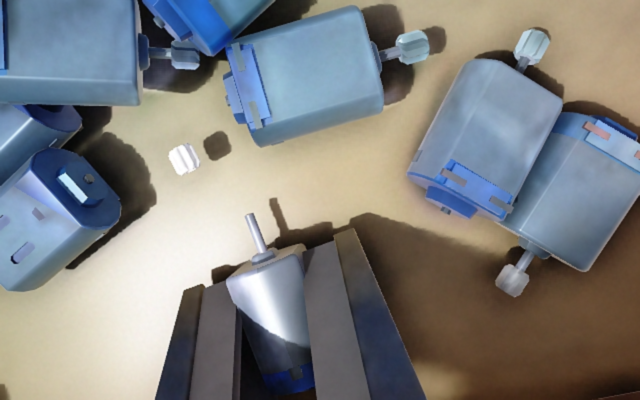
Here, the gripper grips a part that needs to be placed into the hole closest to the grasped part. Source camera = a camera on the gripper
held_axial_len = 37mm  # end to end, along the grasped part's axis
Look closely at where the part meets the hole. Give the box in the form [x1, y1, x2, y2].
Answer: [140, 120, 390, 370]
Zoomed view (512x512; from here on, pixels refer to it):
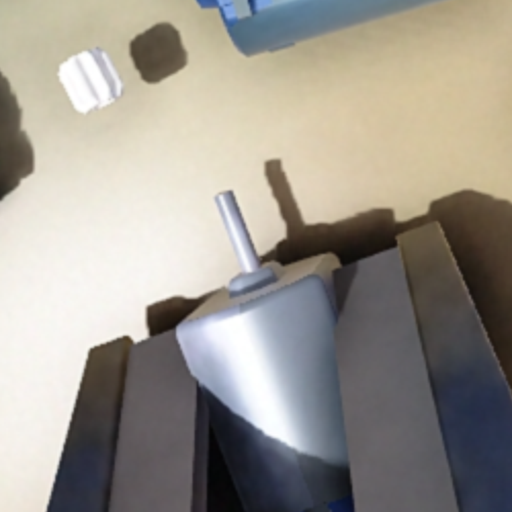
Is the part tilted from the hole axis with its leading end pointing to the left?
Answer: no
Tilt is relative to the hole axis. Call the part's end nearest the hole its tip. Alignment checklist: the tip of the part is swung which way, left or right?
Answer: right
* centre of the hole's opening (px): [103, 104]
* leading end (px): [222, 191]
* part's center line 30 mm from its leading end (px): [332, 477]
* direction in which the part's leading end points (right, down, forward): [-0.36, -0.93, -0.03]
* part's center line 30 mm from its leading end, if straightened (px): [363, 463]
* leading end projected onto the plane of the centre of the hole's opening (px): [162, 75]
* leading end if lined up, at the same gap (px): [164, 220]
